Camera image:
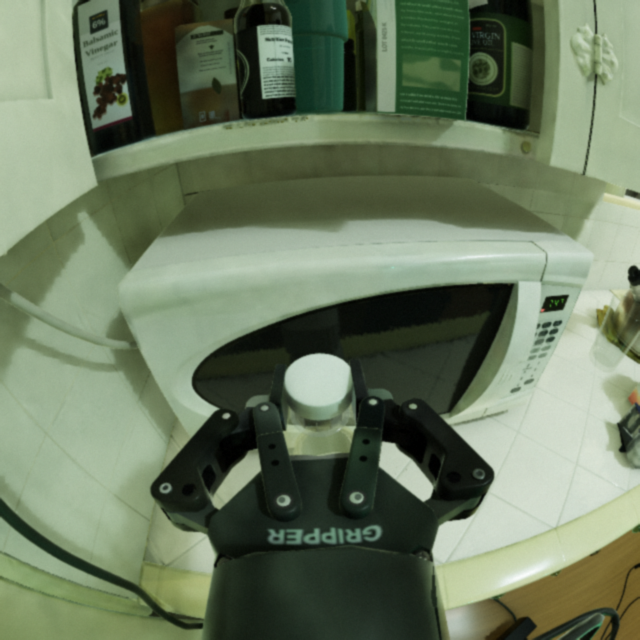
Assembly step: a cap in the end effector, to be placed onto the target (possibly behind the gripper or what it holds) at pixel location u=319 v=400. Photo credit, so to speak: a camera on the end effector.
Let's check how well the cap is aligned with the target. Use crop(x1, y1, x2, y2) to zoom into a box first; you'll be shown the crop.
crop(240, 350, 360, 470)
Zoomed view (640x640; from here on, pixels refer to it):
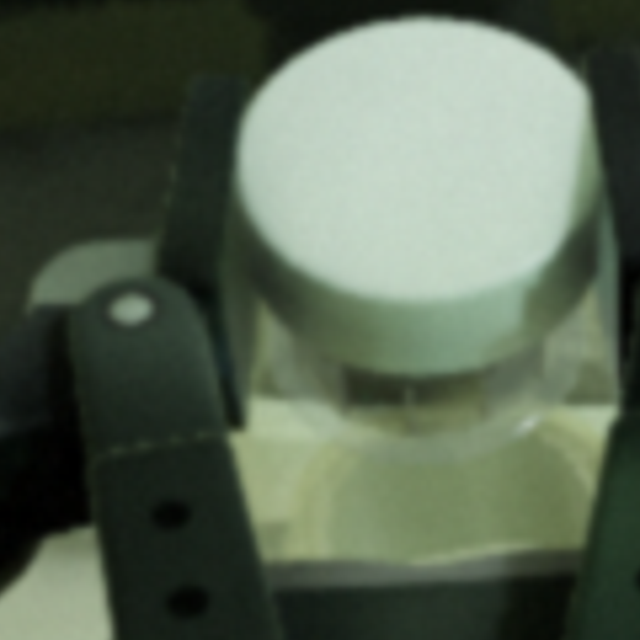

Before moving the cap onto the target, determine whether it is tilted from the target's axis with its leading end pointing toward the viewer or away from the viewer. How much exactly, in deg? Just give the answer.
away, 1°

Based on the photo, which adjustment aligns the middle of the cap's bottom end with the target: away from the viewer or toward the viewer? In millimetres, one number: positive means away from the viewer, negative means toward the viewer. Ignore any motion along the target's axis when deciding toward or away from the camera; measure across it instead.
5

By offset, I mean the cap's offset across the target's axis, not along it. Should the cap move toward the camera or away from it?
away

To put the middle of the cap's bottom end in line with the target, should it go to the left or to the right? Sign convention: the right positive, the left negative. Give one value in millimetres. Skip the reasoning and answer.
-1
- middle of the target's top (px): [421, 271]
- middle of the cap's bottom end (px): [424, 226]
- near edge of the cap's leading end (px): [436, 376]
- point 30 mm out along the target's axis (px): [407, 99]
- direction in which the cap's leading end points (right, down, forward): [0.04, 0.79, 0.62]
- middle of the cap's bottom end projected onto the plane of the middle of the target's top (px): [429, 302]
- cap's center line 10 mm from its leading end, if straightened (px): [419, 168]
